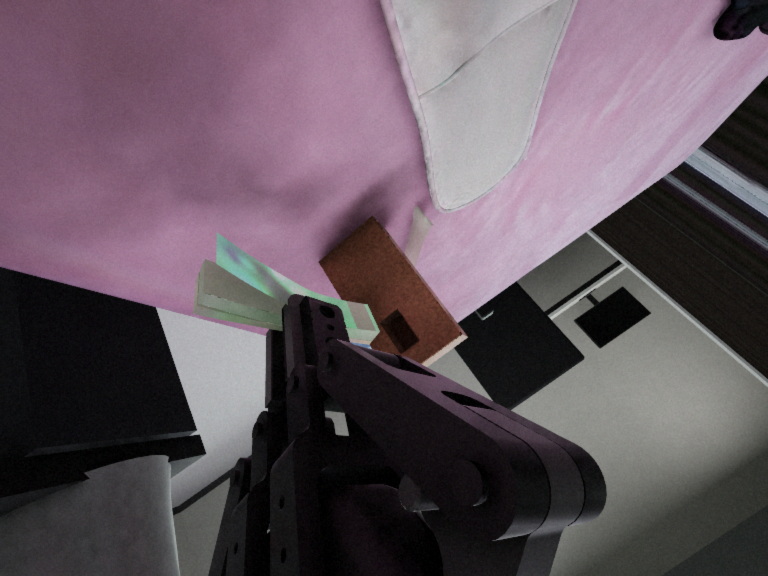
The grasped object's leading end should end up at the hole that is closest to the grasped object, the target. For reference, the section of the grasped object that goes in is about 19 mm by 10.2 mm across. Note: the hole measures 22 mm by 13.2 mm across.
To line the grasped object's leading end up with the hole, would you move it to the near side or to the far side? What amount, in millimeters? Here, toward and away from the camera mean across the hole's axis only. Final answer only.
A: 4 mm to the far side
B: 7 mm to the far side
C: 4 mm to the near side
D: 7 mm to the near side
D

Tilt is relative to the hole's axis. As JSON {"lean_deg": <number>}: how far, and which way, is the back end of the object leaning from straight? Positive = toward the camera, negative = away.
{"lean_deg": -28}

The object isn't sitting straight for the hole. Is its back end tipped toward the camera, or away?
Away

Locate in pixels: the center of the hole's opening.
(399, 331)

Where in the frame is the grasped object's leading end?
(368, 324)

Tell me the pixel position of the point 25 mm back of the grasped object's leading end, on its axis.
(324, 313)

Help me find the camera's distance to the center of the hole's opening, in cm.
18.3 cm

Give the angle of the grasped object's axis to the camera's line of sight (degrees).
53

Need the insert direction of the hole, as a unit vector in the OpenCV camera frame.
[0.36, 0.20, 0.91]

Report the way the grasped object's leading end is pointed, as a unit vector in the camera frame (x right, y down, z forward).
[0.75, 0.25, 0.61]

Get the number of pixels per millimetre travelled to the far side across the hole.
1.7

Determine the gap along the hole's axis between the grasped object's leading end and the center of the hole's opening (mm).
26

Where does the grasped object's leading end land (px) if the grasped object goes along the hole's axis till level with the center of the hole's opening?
(386, 328)

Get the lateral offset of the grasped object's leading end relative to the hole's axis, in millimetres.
7
